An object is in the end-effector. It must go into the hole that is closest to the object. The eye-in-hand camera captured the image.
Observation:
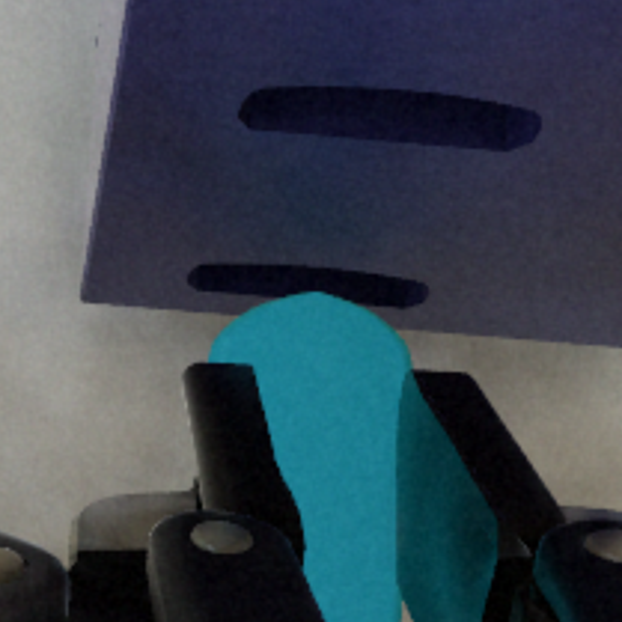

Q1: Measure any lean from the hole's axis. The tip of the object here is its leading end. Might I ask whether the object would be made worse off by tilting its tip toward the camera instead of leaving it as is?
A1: Yes

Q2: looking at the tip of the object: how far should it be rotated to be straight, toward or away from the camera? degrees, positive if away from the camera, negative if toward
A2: +12.7°

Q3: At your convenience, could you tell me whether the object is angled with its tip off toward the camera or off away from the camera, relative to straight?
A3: Toward

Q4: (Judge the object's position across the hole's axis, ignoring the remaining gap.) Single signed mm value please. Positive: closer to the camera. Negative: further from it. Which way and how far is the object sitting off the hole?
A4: 3.8
